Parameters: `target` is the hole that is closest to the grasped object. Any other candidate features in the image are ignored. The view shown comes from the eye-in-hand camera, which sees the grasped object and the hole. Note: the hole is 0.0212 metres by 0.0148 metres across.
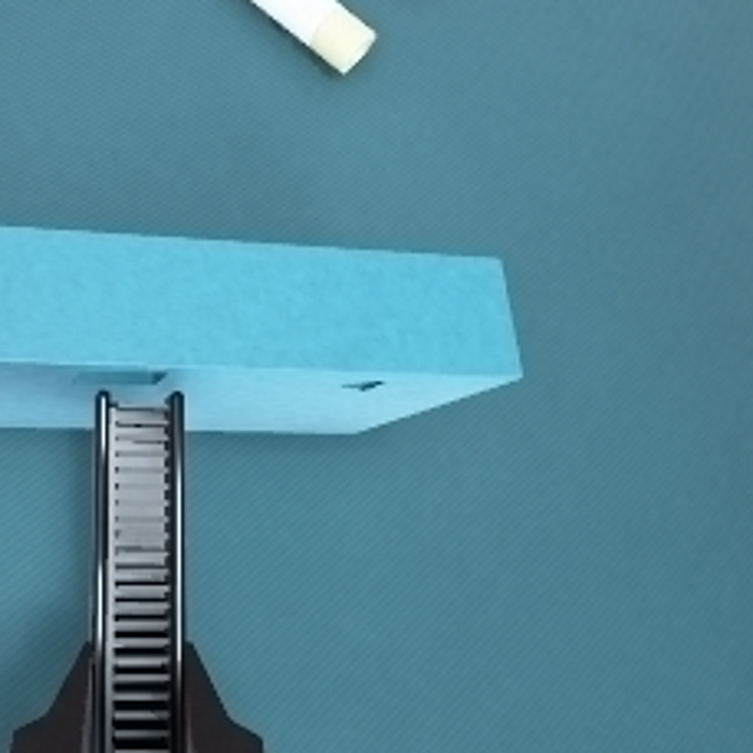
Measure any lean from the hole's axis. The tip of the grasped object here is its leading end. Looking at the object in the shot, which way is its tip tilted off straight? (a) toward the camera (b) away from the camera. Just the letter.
a

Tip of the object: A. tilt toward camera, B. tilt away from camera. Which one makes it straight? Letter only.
B

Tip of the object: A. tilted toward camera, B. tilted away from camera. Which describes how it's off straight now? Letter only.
A

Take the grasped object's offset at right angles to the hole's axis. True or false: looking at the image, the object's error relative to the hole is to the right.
True

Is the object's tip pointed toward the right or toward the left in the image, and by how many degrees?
Toward the right, 2°
